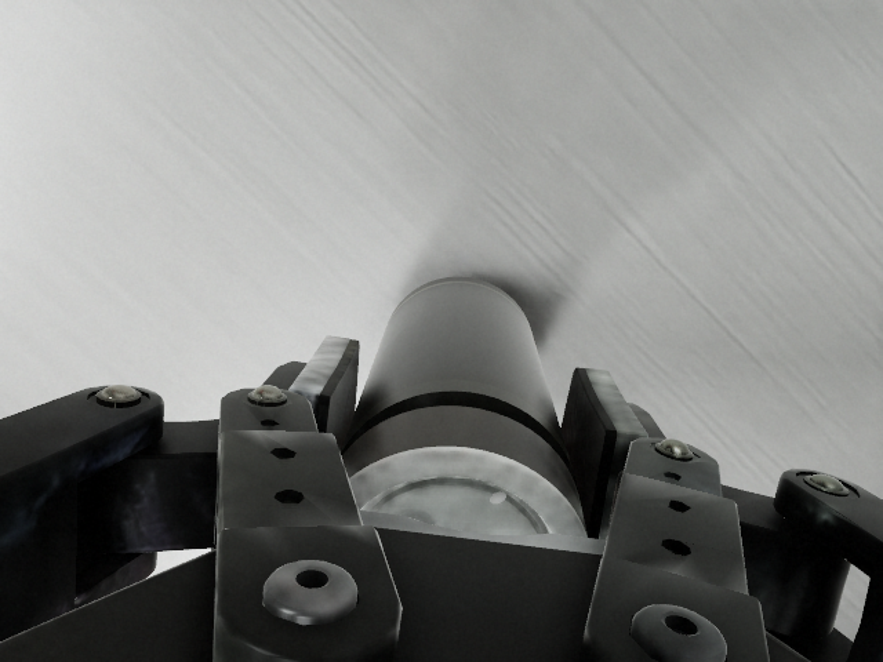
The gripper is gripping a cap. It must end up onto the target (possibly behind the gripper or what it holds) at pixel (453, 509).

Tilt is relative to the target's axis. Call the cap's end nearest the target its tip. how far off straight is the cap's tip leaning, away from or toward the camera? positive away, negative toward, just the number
-6°
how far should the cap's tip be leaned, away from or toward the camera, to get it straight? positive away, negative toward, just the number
+6°
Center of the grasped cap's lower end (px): (451, 521)
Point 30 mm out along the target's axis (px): (450, 626)
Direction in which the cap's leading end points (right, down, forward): [0.04, -0.36, 0.93]
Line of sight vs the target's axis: 28°
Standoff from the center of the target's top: 3.0 mm
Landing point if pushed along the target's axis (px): (451, 512)
